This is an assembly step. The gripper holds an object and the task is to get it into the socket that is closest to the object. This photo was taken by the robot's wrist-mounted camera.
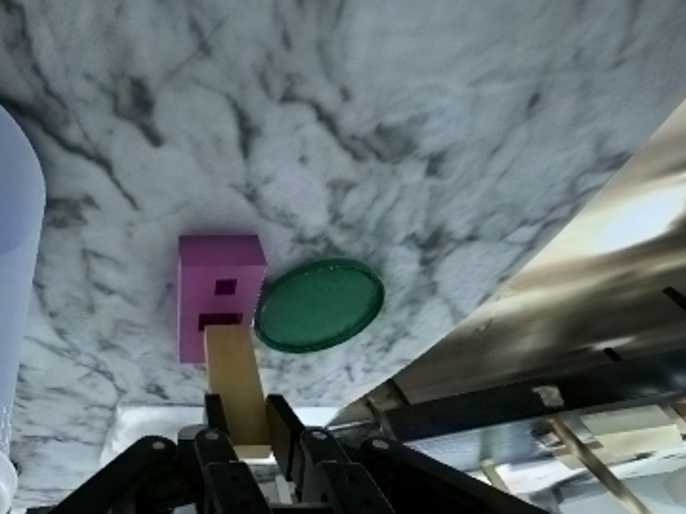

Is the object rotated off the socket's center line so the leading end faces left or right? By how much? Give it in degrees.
right, 1°

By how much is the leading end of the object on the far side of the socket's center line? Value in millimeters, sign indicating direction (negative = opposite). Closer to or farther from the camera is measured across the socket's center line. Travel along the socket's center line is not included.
0.8

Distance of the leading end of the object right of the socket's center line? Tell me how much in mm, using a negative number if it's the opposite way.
2.0

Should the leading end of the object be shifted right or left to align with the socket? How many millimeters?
left, 2.0 mm

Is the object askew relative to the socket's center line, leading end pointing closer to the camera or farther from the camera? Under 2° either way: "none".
farther

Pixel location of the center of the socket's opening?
(220, 322)

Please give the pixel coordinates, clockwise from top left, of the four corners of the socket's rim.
(199, 314), (243, 312), (239, 330), (197, 331)

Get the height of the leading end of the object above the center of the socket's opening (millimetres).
8.2 mm

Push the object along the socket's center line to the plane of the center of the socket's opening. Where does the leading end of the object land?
(223, 322)

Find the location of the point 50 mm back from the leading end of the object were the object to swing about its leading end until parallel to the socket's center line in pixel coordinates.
(239, 409)
